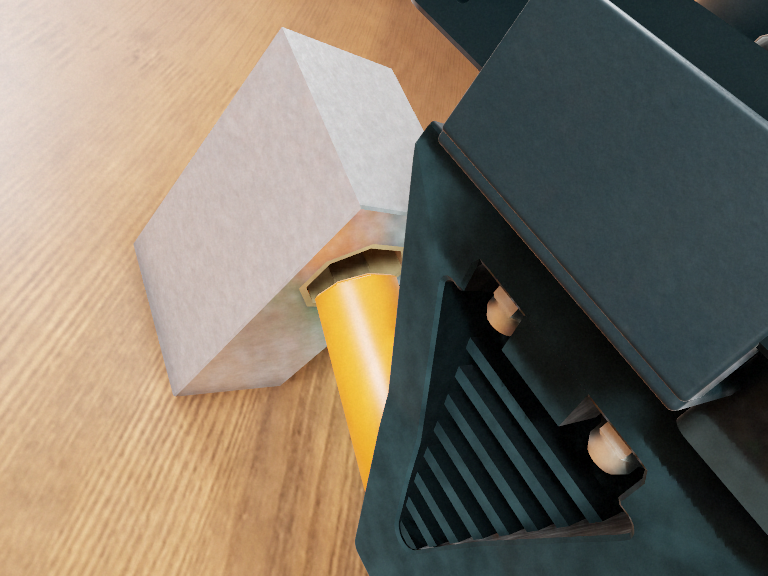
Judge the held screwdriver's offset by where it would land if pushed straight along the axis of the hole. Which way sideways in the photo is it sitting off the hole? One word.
left

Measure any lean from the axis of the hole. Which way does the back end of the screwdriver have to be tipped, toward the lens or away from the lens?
Toward the lens

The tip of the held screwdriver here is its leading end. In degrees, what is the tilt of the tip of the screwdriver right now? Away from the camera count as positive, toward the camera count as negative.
-5°

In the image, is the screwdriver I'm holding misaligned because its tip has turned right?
Yes

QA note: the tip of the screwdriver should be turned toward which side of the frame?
Left

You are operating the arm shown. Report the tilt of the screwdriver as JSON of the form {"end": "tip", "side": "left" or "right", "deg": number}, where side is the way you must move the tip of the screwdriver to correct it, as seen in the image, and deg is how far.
{"end": "tip", "side": "left", "deg": 6}
